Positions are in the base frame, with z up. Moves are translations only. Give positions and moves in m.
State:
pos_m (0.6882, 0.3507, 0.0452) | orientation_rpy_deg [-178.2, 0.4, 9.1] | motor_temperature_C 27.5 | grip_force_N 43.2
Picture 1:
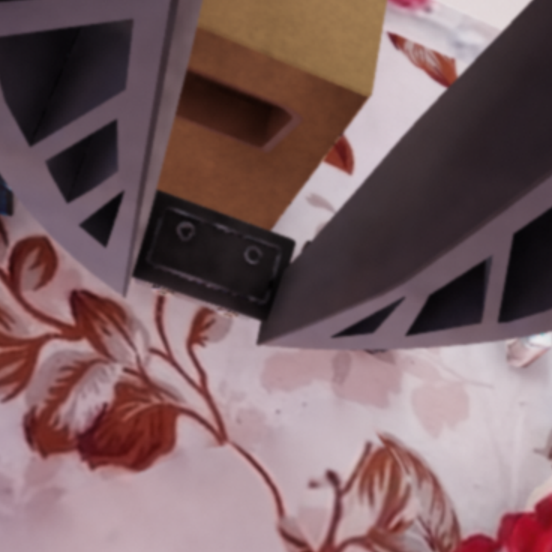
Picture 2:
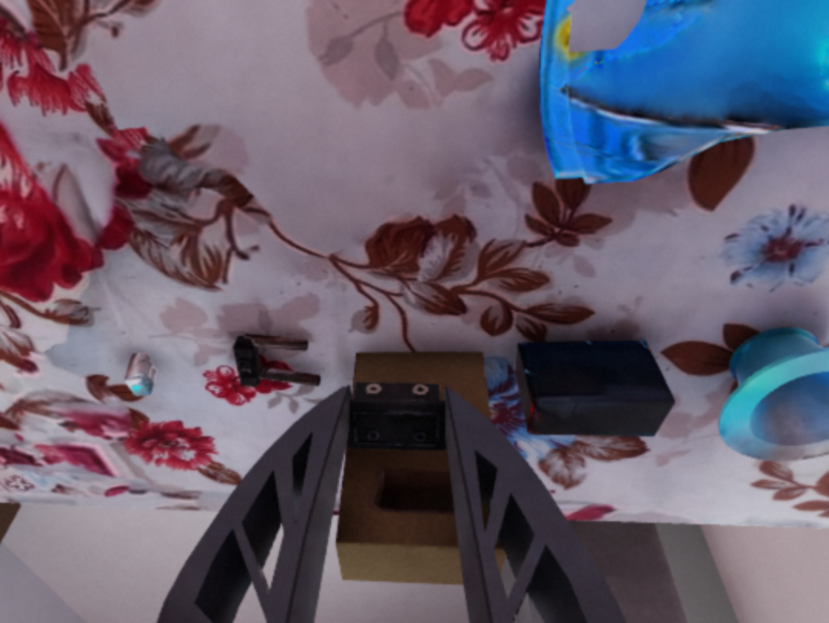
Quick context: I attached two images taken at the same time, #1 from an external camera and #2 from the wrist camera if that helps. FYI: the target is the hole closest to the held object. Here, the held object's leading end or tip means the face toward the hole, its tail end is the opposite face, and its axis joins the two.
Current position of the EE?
(0.6882, 0.3507, 0.0452)
